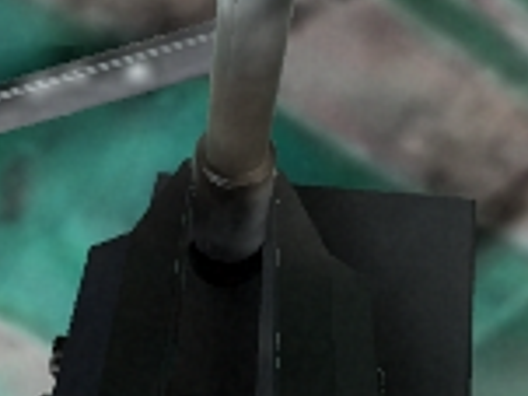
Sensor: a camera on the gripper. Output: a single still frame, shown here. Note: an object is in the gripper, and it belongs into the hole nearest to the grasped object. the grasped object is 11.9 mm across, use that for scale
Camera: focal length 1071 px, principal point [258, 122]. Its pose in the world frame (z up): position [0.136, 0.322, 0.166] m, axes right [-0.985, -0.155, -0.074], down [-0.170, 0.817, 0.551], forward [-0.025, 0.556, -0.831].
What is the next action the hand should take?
Tilt the object's tail end 7° left and 2° away from the camera, pivoting on its leading end. Shift the object 0.22 cm toward the camera. Then guide it straight in.
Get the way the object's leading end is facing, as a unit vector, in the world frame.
[-0.05, 0.94, -0.35]
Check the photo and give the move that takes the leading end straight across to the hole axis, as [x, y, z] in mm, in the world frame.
[-0.2, 0.8, 2.1]
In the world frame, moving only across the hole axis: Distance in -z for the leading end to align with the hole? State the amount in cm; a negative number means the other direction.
-0.21
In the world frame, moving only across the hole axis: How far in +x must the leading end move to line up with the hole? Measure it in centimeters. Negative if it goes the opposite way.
-0.02
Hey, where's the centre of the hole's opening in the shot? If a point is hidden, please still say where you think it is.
[228, 251]
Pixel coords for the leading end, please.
[228, 231]
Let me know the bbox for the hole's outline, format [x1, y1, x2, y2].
[187, 216, 269, 287]
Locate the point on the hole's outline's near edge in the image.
[234, 287]
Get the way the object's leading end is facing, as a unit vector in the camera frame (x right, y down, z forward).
[-0.07, 0.58, 0.81]
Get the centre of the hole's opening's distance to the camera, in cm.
17.3 cm
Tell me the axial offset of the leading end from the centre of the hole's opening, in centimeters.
0.22 cm
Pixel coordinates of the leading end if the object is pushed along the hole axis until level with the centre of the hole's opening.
[229, 238]
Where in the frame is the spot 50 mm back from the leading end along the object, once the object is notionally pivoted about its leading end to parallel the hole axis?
[192, 21]
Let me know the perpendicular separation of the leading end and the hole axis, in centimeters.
0.23 cm
